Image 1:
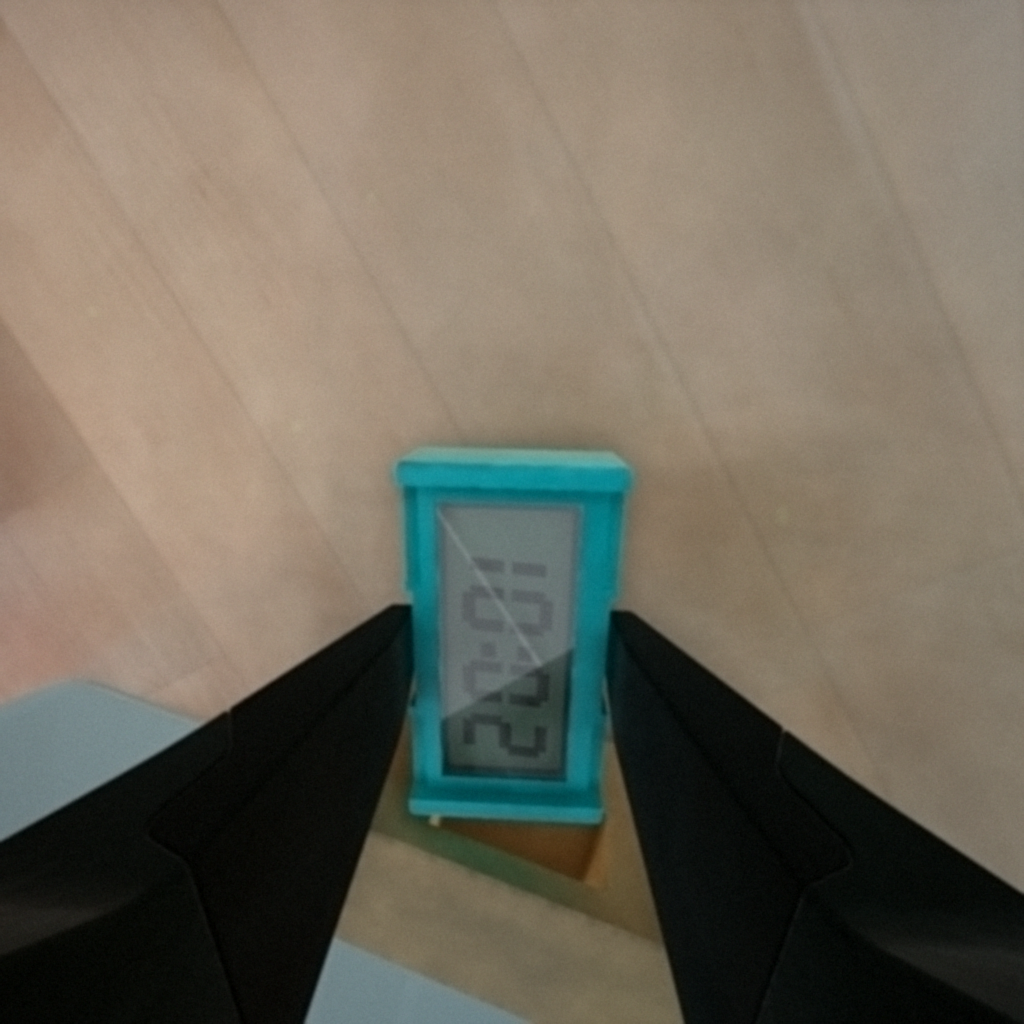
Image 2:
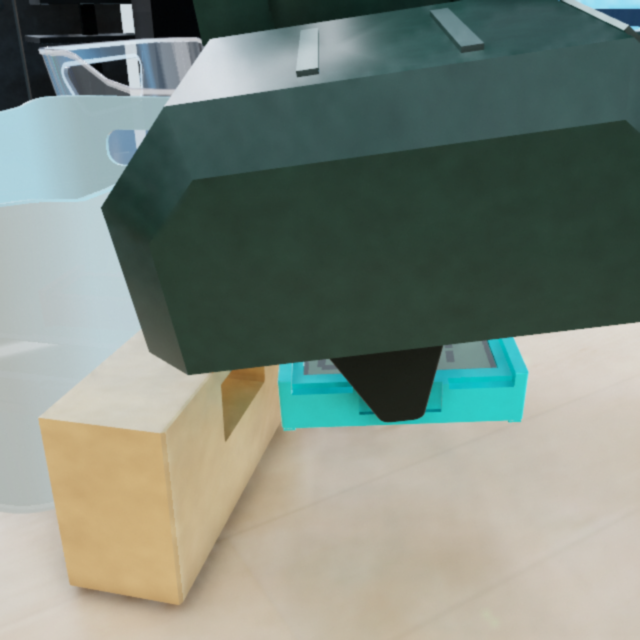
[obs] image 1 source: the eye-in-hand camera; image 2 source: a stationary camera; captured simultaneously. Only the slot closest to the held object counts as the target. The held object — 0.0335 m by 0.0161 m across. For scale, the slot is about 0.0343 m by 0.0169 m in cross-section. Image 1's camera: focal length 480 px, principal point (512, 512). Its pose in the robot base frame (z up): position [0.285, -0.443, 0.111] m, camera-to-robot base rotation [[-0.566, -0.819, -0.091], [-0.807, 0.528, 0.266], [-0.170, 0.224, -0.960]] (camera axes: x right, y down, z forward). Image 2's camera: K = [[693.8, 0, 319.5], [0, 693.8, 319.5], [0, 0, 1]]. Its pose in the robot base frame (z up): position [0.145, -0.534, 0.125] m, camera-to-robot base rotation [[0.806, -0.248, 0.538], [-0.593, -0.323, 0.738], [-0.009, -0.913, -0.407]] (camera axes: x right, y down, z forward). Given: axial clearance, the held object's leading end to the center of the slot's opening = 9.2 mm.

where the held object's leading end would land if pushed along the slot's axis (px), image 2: (250, 365)
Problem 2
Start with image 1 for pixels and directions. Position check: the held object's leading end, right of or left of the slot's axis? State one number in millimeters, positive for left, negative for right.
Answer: +5.0
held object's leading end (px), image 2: (282, 369)
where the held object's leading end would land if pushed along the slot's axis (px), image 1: (496, 819)
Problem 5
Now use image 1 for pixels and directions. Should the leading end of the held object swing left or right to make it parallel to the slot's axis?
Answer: left
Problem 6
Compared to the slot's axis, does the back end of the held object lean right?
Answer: no
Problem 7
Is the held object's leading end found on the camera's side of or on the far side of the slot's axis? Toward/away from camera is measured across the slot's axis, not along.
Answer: camera's side
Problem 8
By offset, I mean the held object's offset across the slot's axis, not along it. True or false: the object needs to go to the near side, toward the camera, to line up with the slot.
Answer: False
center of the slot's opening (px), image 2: (245, 382)
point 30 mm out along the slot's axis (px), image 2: (353, 394)
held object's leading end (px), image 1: (507, 782)
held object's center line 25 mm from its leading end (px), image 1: (510, 666)
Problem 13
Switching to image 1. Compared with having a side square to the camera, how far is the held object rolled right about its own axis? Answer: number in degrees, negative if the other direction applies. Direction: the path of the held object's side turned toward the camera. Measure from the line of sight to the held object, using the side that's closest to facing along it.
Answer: -2
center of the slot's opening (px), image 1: (523, 818)
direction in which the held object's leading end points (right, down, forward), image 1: [-0.02, 0.96, 0.27]
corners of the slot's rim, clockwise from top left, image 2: (262, 329), (264, 381), (224, 443), (220, 384)
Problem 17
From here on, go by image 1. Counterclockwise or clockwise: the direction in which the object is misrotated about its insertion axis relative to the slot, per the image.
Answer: counterclockwise
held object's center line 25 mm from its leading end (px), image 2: (373, 365)
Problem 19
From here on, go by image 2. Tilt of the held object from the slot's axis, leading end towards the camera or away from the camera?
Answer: towards
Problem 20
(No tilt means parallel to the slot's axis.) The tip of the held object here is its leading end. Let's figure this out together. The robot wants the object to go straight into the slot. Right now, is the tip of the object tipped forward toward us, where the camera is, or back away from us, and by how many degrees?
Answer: Forward toward us, 10 degrees.
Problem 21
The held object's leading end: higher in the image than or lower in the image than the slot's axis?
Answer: higher
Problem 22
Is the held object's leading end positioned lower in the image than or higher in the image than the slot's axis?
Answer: higher
